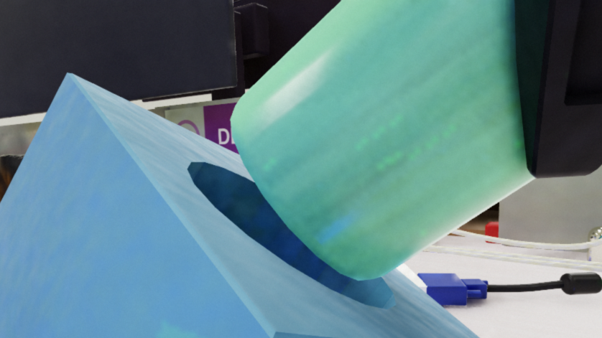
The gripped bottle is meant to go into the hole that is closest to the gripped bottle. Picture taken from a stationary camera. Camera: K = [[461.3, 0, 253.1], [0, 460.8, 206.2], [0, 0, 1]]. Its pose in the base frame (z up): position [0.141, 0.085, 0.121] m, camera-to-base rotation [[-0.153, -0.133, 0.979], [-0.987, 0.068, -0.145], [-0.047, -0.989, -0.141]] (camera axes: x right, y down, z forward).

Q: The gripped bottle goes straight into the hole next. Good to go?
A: No. Swing the gripped bottle's tail end 17 degrees to the left and 10 degrees further from the camera, pivoting on its leading end. Shift the gripped bottle 2.3 mm to the right. Then slide it straight in.
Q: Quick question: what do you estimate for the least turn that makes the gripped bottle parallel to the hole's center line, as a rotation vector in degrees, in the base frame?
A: [-13, 13, 6]
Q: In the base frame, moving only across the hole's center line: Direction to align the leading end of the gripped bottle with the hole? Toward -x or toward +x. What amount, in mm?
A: 0.5 mm +x
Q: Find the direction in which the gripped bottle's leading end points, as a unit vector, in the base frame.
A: [0.41, 0.69, -0.60]
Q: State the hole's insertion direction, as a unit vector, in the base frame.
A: [0.18, 0.55, -0.81]
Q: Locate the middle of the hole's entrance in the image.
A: [292, 228]
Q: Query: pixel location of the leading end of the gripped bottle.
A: [305, 190]
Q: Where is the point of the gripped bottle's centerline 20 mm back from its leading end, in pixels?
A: [381, 129]
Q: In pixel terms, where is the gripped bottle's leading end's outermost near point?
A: [277, 217]
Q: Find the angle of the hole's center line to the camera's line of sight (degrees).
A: 78
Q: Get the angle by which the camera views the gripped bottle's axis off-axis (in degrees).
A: 74
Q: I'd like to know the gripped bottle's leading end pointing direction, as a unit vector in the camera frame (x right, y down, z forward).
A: [-0.71, 0.59, 0.38]
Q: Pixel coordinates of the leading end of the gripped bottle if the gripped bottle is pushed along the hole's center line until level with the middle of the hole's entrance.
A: [283, 222]
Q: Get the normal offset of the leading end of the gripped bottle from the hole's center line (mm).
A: 2.6
